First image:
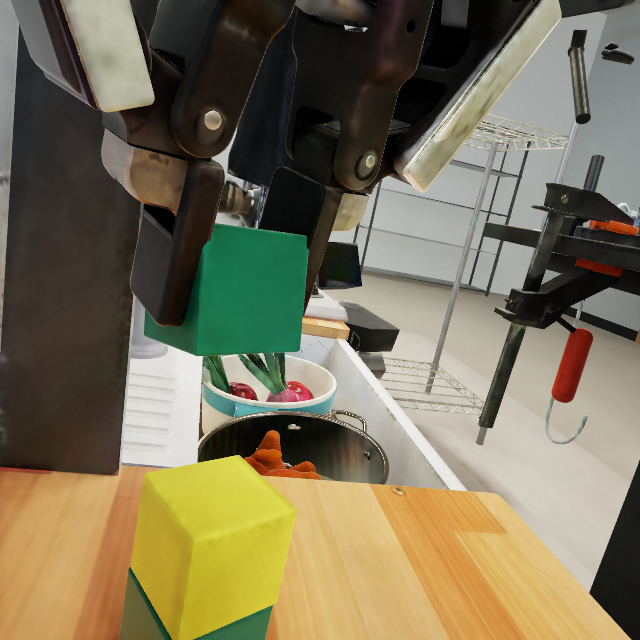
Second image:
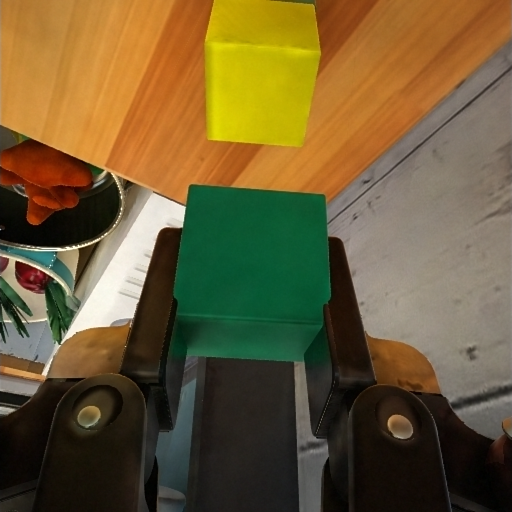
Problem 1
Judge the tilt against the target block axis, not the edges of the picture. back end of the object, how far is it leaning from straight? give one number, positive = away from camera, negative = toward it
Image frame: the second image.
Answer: +10°
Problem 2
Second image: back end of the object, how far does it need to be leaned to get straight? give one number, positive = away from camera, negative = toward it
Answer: -10°
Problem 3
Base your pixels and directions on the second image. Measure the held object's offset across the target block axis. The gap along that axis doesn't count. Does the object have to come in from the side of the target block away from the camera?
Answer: Yes
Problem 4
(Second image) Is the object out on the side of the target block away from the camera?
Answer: Yes
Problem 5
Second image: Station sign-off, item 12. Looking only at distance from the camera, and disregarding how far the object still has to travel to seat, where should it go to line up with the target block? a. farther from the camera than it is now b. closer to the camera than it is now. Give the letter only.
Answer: b
